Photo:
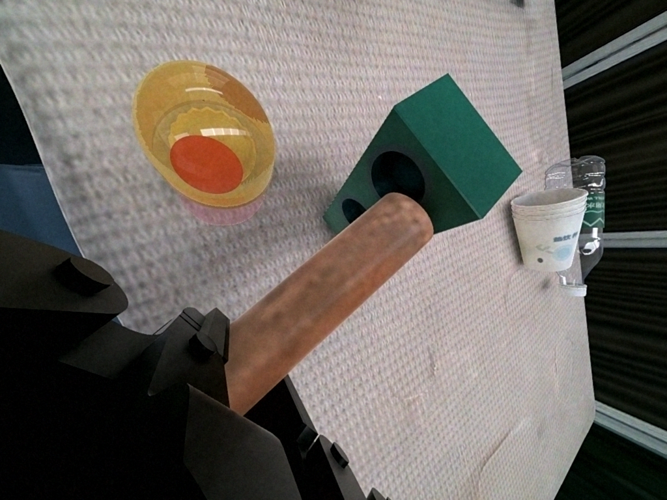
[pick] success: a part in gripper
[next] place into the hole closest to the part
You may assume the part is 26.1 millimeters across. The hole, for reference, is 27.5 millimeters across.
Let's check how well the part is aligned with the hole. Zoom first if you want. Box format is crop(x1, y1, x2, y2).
crop(180, 110, 480, 410)
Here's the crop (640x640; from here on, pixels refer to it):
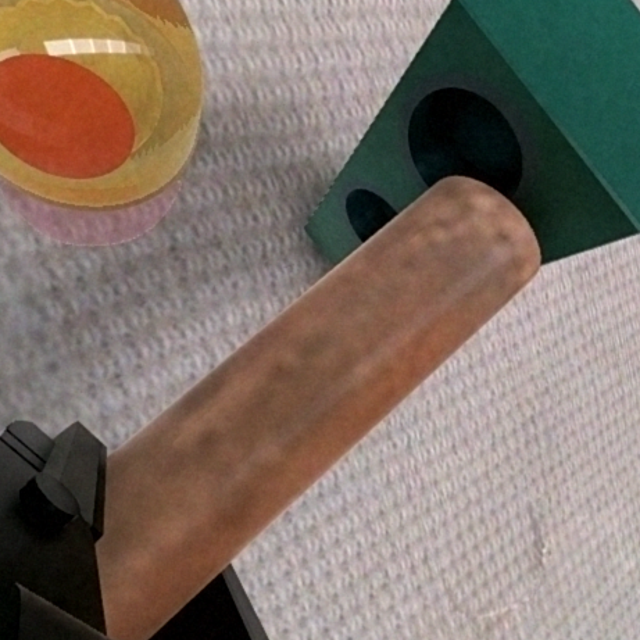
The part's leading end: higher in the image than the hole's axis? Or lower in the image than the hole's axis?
lower
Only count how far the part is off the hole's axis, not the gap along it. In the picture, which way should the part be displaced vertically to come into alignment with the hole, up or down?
Up
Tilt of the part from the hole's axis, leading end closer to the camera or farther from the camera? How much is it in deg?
closer, 9°
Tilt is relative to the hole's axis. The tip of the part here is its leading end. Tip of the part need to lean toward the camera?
No
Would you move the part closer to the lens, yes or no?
No
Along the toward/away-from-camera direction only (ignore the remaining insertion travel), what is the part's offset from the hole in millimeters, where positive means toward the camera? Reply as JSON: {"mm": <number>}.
{"mm": 1}
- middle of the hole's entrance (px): (459,155)
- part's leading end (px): (482,231)
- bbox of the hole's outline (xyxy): [408, 88, 521, 212]
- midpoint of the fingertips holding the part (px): (106,553)
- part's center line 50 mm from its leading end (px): (286,404)
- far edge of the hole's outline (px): (429,188)
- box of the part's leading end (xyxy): [432, 173, 543, 283]
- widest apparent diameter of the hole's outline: 134 px
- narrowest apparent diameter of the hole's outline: 103 px
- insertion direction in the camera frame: [0.72, -0.61, 0.32]
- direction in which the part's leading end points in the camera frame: [0.75, -0.64, 0.16]
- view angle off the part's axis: 59°
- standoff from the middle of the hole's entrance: 9 mm
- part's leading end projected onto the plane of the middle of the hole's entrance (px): (510,205)
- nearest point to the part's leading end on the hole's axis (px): (430,179)
